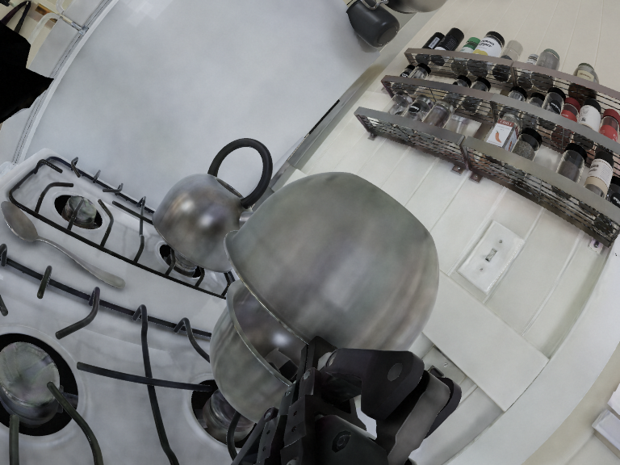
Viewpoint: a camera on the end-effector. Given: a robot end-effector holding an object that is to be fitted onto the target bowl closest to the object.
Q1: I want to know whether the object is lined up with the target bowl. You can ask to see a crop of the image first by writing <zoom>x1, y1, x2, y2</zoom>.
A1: <zoom>130, 135, 460, 465</zoom>
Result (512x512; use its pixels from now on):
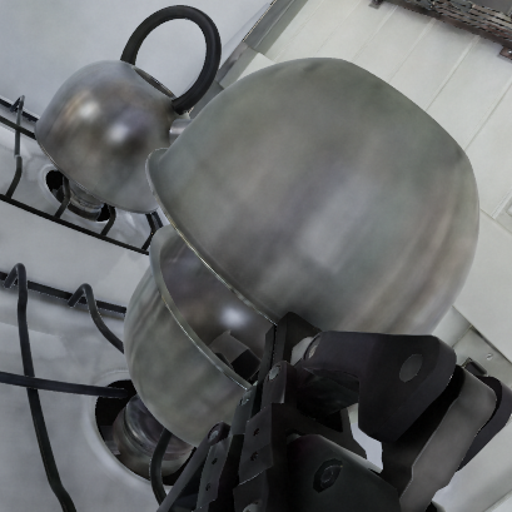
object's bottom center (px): x=289, y=253
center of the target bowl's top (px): x=270, y=313
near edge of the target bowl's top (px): x=224, y=371
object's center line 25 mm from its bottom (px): x=313, y=224
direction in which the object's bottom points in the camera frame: [-0.61, 0.79, 0.08]
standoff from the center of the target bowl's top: 35.8 mm
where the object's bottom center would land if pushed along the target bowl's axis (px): x=255, y=292
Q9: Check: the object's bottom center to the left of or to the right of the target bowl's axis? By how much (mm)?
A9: 16.4 mm left
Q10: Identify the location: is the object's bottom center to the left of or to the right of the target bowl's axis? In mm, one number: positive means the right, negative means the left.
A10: -16.4
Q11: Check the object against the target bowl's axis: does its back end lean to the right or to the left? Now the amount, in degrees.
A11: 0°
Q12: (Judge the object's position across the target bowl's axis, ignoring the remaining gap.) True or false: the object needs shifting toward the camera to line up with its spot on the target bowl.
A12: True
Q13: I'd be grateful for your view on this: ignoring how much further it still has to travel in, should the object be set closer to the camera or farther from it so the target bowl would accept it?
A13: closer
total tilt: 0°
